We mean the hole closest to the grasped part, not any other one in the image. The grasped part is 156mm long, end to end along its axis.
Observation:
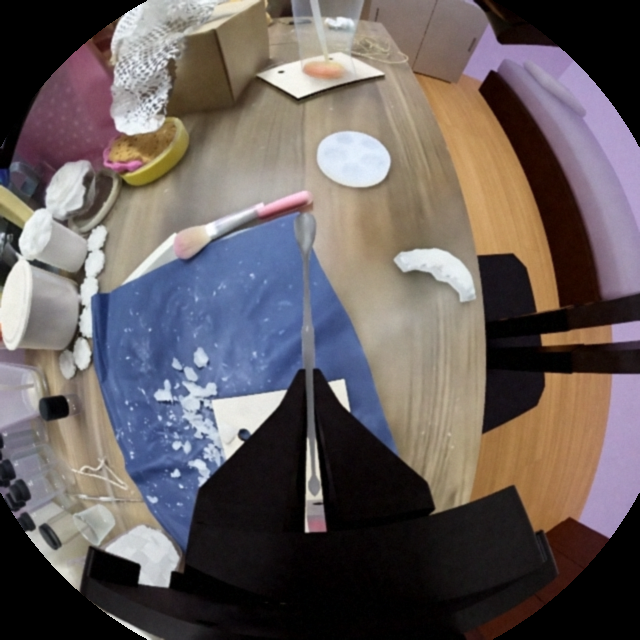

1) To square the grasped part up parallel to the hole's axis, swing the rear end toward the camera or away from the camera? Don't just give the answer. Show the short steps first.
Leading end at [314, 496]
50 mm back along its center line: [311, 435]
If it were straight, that would be at [310, 440]
The difference has a component of 4.7 px away from the camera
At about 1.26 px/mm, that's 4.7 / 1.26 = 3.7 mm
Its rear end leans asin(3.7 / 50) = 4° that way, so its leading end points toward the camera
Answer: Toward
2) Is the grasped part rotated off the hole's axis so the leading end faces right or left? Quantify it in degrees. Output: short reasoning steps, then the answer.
Leading end at [314, 496]
50 mm back along its center line: [311, 435]
If it were straight, that would be at [310, 440]
The difference has a component of 1.6 px right
At about 1.98 px/mm, that's 1.6 / 1.98 = 0.8 mm
Its rear end leans asin(0.8 / 50) = 1° that way, so its leading end points left
Answer: Left, 1°
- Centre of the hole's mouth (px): [318, 503]
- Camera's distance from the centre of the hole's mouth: 17.5 cm
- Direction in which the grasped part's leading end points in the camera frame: [0.02, 0.99, 0.17]
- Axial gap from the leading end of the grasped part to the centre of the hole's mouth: 9.6 mm
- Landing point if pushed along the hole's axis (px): [315, 504]
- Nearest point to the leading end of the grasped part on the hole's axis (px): [318, 495]
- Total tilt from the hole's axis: 4°
